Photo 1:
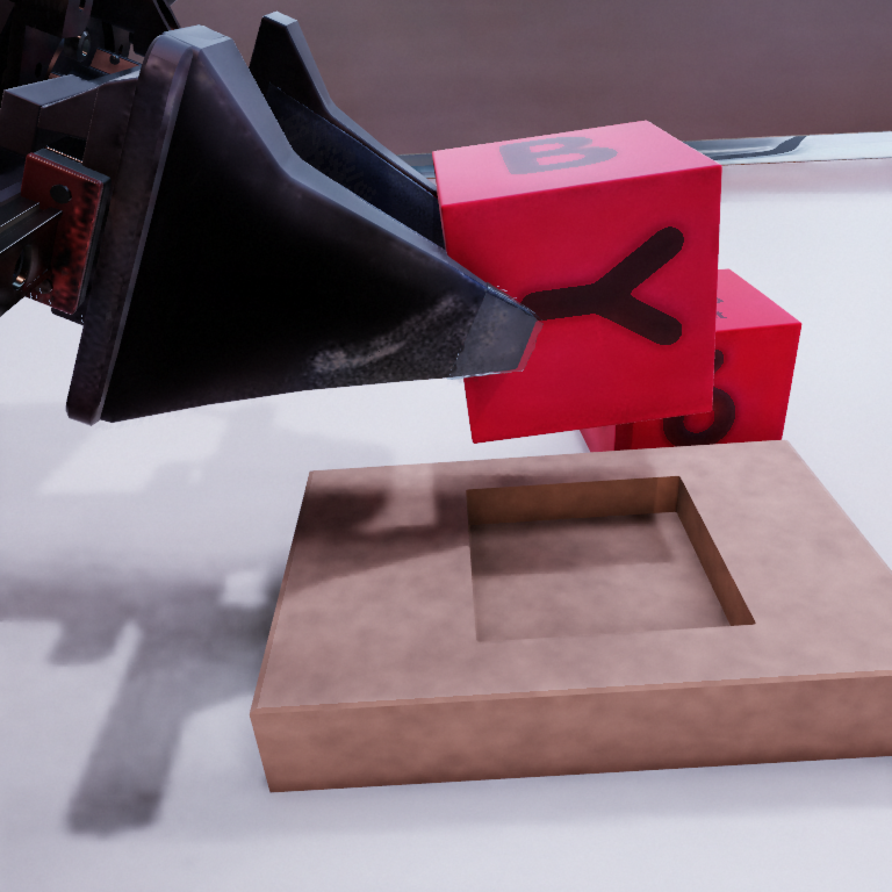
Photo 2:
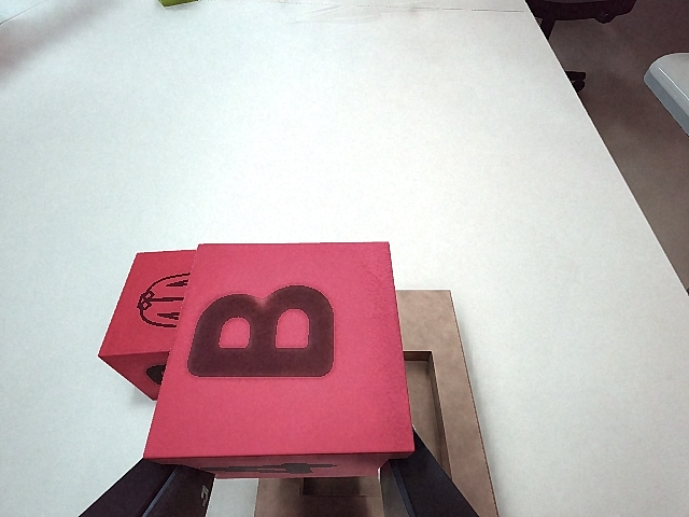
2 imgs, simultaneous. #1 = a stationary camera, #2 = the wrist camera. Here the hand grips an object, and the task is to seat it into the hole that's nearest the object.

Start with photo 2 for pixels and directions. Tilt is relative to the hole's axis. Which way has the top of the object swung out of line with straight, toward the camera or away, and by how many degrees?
Toward the camera, 4°

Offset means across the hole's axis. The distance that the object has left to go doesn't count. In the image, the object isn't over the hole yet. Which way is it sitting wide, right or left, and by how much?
Left, 24.8 mm

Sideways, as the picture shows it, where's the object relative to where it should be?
Too far left

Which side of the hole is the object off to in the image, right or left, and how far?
Left, 24.8 mm
